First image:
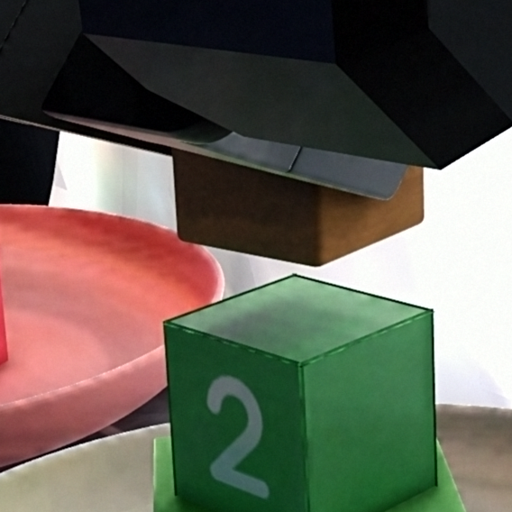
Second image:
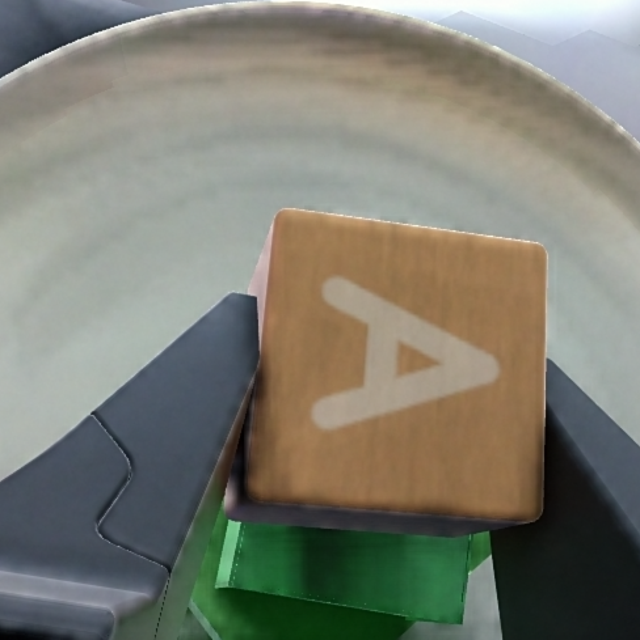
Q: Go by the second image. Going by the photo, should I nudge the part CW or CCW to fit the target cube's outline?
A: Nudge it 6° CW.
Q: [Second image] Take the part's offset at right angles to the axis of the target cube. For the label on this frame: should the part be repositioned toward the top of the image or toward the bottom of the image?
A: Bottom
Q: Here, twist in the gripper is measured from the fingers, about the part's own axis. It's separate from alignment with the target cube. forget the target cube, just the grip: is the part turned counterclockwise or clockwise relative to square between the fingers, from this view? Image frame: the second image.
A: counterclockwise
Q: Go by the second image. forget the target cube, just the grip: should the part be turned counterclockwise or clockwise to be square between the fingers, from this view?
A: clockwise
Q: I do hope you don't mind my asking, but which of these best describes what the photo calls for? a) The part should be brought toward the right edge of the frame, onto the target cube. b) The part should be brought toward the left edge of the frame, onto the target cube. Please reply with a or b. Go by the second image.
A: a
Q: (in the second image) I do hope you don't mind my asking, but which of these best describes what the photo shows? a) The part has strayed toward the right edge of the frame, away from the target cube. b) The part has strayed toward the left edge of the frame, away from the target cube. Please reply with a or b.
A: b
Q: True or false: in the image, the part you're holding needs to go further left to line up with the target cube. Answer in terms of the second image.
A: False
